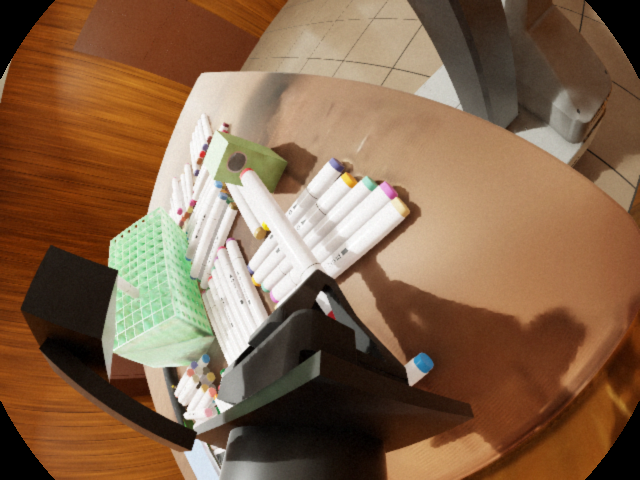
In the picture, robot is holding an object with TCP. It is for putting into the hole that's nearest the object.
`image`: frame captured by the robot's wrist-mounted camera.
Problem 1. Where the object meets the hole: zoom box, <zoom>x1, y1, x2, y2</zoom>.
<zoom>200, 140, 300, 240</zoom>
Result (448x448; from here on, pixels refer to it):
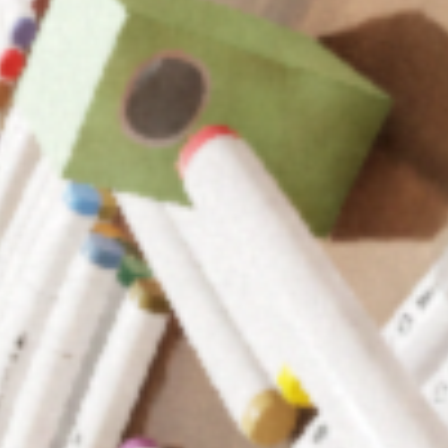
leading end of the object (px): x=207, y=152
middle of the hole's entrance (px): x=165, y=99
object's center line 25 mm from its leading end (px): x=253, y=223
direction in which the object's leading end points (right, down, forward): [-0.54, -0.71, 0.45]
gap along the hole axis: 21.2 mm
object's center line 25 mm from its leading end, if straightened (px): x=251, y=203
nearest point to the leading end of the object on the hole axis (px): x=196, y=135
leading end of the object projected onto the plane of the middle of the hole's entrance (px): x=175, y=115
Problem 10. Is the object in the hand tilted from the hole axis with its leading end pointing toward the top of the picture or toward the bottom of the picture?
up
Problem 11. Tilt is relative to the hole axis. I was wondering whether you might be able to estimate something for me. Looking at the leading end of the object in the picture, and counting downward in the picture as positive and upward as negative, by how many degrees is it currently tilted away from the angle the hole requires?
-10.7°
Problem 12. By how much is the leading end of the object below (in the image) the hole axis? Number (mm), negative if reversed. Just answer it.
4.7
